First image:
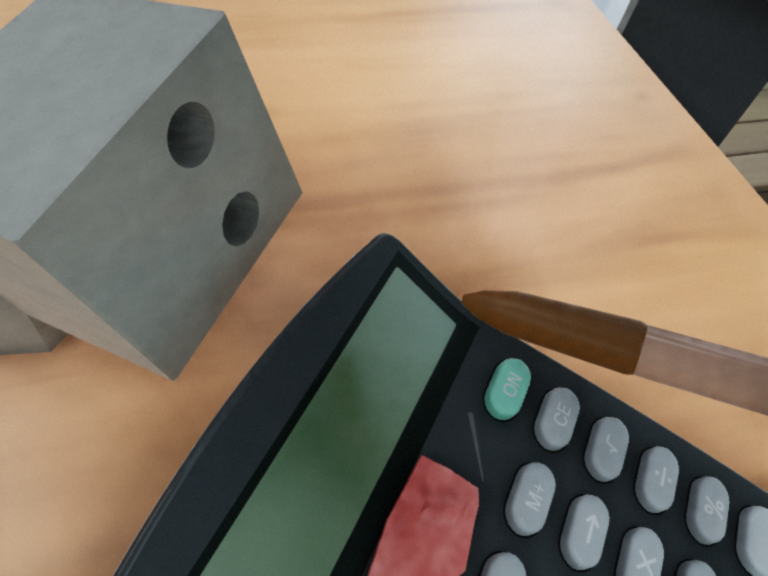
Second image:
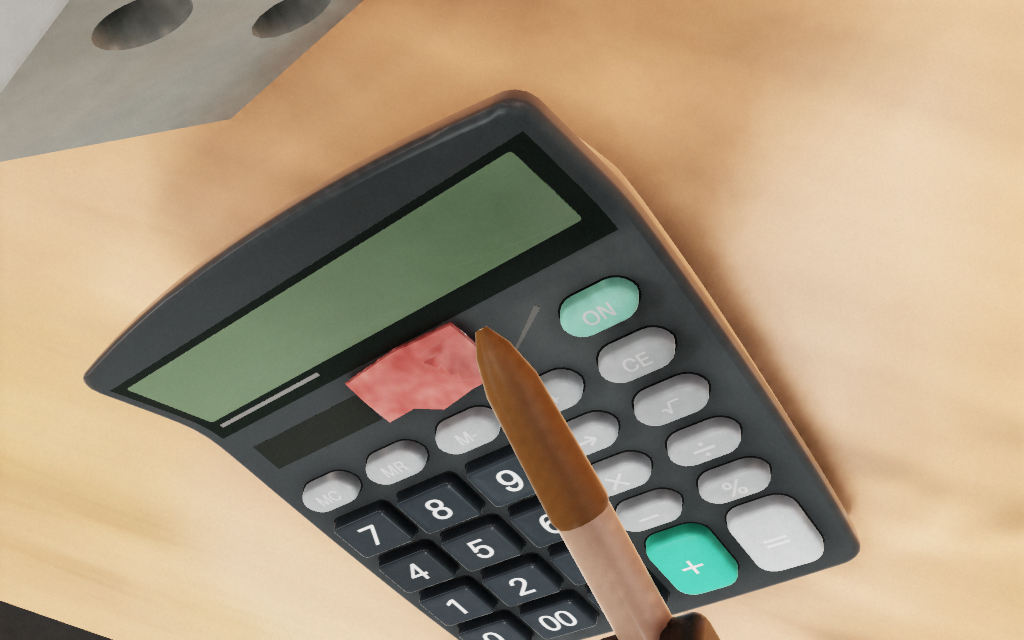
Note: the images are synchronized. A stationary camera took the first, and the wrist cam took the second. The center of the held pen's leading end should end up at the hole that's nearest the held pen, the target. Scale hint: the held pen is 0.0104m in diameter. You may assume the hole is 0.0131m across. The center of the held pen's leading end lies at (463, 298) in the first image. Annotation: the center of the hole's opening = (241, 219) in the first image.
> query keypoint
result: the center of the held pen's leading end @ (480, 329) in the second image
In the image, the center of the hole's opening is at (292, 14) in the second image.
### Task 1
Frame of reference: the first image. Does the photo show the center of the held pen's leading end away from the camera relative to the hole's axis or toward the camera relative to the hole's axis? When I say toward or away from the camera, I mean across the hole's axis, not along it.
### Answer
away
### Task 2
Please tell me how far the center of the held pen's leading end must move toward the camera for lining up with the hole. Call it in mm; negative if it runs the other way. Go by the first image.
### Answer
3.9
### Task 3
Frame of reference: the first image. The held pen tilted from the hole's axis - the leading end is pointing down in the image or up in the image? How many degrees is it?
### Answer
down, 1°
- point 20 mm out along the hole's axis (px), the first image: (314, 241)
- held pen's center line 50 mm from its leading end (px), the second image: (628, 597)
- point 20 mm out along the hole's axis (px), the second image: (357, 136)
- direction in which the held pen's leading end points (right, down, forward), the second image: [-0.48, -0.88, -0.07]
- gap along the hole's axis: 54.7 mm
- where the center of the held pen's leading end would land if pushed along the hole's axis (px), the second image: (312, 14)
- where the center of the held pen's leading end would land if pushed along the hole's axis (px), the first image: (248, 232)
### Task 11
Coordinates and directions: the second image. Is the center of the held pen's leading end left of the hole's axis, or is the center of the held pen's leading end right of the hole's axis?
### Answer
right
